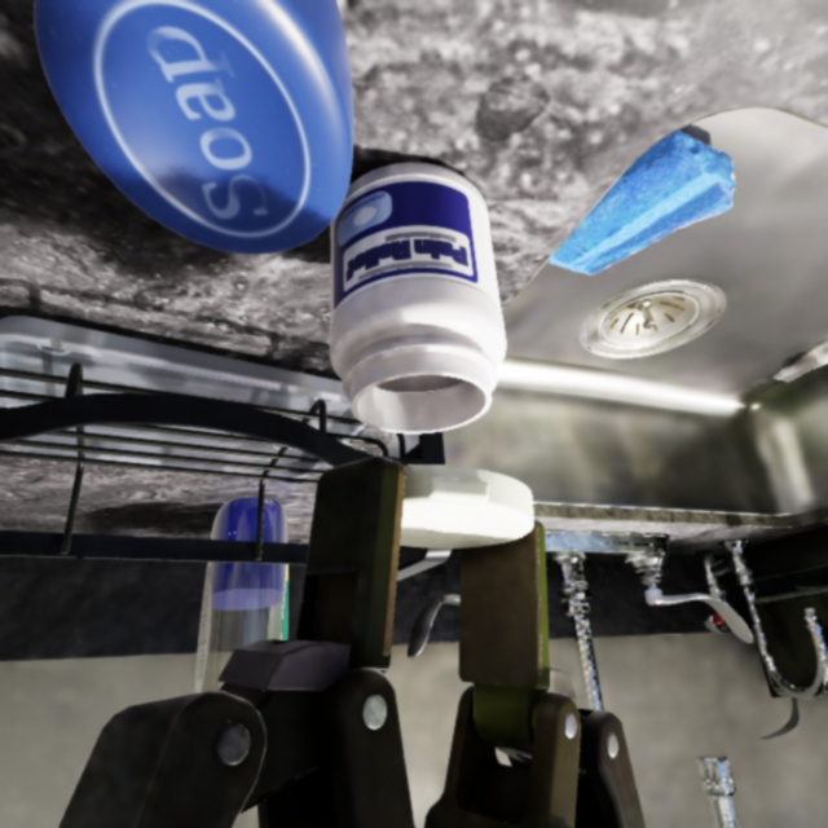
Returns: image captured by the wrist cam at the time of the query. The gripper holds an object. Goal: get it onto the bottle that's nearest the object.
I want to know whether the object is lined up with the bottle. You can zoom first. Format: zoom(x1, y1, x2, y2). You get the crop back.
zoom(240, 320, 550, 630)
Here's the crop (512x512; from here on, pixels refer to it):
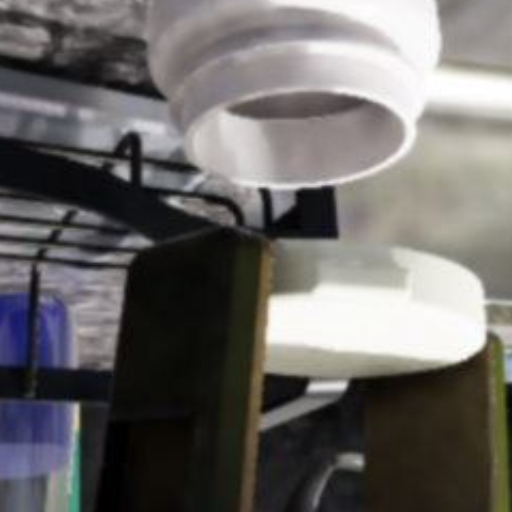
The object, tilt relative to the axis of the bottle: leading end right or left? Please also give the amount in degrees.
right, 5°
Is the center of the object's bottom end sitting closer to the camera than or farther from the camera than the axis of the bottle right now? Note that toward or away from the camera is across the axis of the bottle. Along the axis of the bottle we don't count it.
closer
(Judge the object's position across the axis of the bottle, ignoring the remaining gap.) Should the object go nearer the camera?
No
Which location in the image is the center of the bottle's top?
(299, 143)
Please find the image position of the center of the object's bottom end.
(323, 290)
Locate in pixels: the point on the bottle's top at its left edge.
(182, 151)
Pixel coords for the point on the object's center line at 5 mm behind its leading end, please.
(322, 325)
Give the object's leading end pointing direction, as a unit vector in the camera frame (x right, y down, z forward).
[0.03, -0.91, 0.41]
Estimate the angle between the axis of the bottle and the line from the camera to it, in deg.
65°
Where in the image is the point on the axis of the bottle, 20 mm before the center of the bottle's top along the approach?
(308, 262)
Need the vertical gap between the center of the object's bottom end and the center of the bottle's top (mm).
27 mm
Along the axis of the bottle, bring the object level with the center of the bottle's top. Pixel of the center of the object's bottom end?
(309, 114)
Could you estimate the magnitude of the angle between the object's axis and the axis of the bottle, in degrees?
5°
